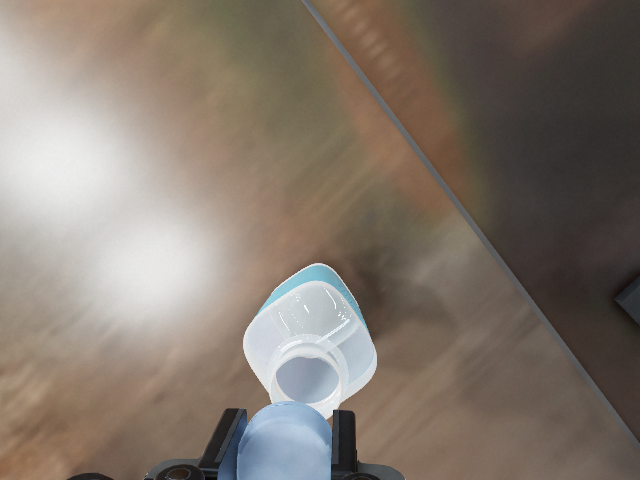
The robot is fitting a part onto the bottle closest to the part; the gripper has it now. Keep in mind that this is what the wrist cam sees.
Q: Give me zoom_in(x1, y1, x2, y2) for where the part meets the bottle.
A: zoom_in(180, 260, 400, 480)
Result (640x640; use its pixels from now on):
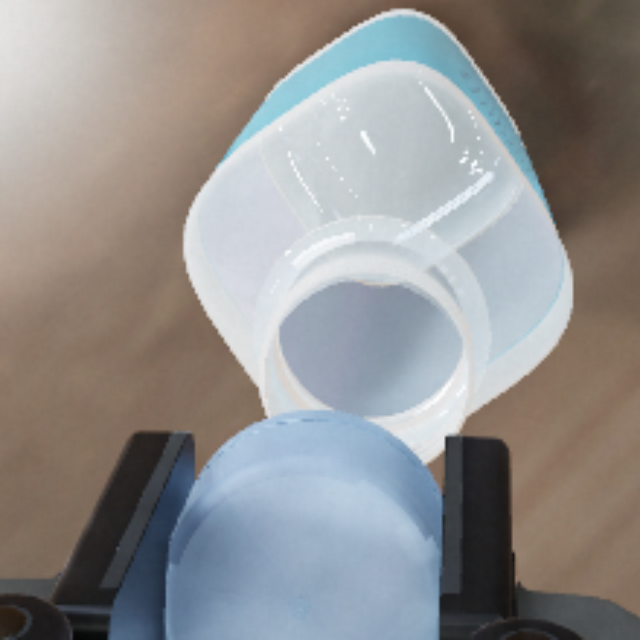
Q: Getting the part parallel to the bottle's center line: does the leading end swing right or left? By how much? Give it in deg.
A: Left, 2°
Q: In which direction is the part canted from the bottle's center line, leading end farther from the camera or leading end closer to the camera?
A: Farther
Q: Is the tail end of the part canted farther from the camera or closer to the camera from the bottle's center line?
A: Closer
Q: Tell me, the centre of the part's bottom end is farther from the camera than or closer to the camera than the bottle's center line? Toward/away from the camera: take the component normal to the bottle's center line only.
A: Farther
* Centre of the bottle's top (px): (366, 378)
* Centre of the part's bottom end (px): (316, 544)
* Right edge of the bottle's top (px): (474, 392)
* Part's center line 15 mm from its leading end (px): (303, 603)
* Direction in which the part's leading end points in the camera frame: [0.03, 0.02, 1.00]
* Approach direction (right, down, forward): [0.01, -0.05, 1.00]
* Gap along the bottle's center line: 14.7 mm
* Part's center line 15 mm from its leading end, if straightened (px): (305, 614)
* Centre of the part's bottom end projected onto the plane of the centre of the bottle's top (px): (325, 487)
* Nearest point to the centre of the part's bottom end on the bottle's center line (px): (361, 425)
